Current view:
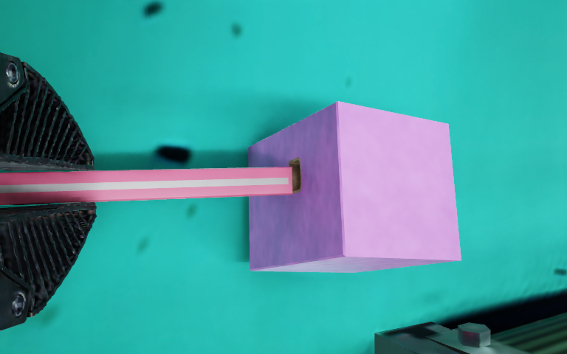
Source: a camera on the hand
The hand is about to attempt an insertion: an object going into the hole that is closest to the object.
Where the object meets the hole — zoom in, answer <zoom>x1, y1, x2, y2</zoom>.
<zoom>210, 120, 340, 250</zoom>
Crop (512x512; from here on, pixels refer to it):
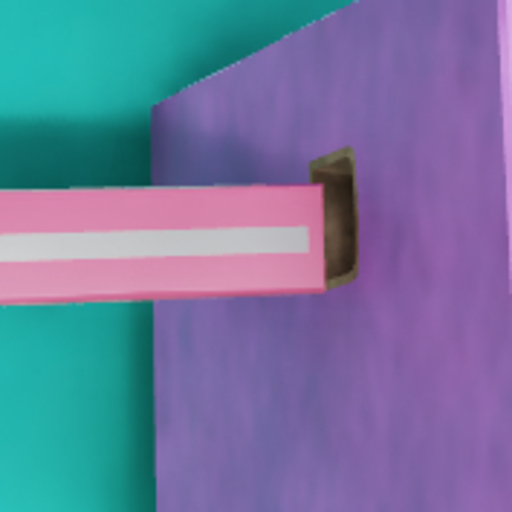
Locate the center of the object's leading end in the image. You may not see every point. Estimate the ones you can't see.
(315, 238)
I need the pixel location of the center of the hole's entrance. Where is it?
(333, 219)
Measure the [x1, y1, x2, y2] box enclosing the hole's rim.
[312, 153, 356, 284]
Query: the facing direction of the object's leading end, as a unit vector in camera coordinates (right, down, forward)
[0.93, -0.03, 0.36]
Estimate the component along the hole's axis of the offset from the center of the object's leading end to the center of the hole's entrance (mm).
4.9
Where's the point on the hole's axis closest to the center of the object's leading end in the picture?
(291, 214)
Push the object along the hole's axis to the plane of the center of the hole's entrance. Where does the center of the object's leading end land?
(357, 243)
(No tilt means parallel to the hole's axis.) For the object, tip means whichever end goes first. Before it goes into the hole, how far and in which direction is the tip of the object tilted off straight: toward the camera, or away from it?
10° toward the camera
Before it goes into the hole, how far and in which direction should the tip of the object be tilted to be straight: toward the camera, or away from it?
10° away from the camera
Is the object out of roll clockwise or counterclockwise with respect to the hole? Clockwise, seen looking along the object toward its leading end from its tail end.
Clockwise
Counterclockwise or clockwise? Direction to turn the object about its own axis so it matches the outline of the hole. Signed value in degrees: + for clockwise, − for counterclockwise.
-11
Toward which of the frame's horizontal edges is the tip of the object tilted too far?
Toward the top edge
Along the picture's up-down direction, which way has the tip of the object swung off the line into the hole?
Upward
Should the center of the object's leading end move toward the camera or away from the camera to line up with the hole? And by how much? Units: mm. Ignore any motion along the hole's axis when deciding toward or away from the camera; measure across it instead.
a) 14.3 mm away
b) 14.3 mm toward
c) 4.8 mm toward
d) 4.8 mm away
d
